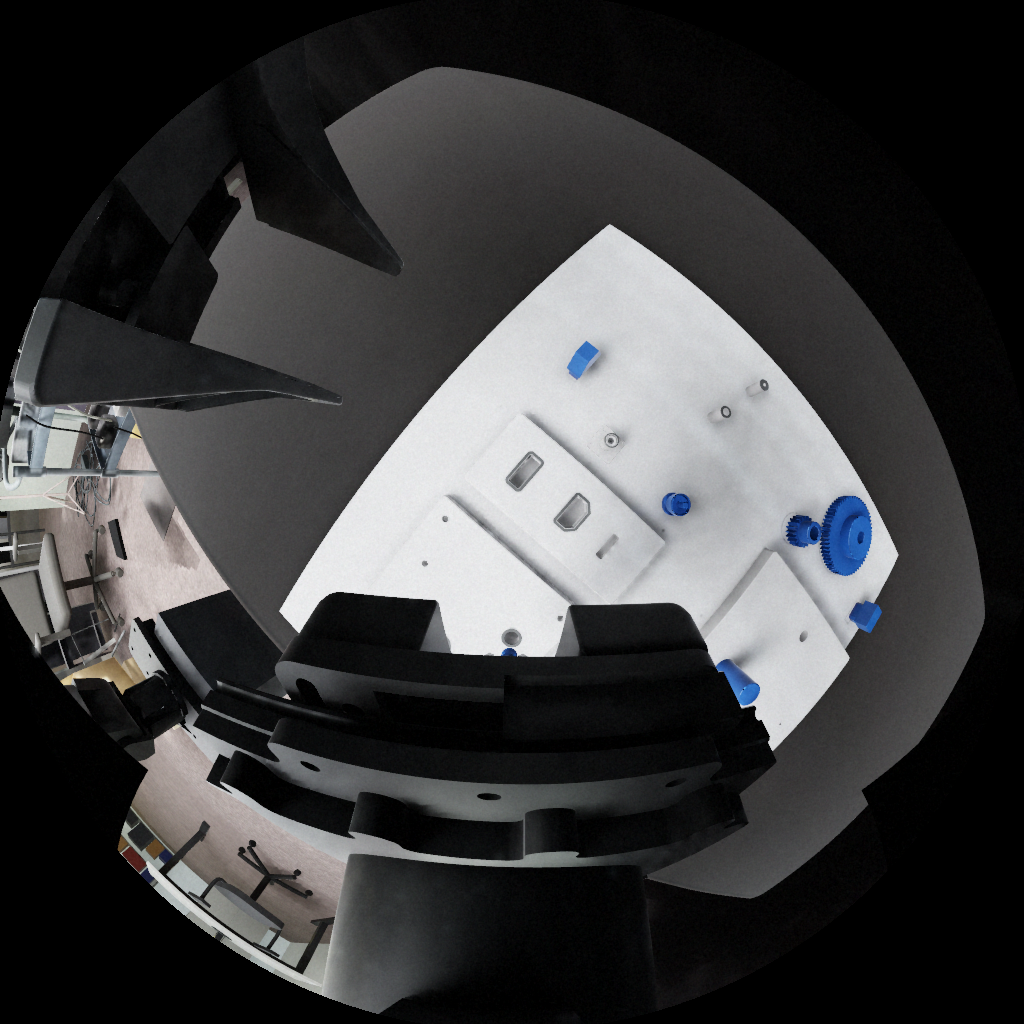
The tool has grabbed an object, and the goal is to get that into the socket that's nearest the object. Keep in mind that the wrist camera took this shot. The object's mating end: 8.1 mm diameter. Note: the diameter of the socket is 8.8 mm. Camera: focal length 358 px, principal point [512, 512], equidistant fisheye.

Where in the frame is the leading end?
[509, 654]

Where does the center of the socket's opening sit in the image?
[511, 638]

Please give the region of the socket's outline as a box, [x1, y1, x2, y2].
[504, 631, 518, 644]

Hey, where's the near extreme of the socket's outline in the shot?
[512, 631]

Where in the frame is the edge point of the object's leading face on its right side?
[517, 656]

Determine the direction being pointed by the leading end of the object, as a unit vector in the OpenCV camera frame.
[0.06, 0.09, 0.99]

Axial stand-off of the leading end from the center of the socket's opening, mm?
34 mm

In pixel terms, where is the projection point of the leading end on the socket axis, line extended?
[507, 663]

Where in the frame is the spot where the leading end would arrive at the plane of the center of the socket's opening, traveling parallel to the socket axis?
[513, 630]

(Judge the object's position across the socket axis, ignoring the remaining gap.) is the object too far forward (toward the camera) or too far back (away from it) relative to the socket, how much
too far forward, 5 mm

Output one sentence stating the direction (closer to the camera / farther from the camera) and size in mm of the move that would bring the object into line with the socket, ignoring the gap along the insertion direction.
Move it 5 mm farther from the camera.

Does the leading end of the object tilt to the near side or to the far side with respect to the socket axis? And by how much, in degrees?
Hard to tell from this view: probably between 7 deg to the near side and 38 deg to the far side. A closer look or another angle would help.
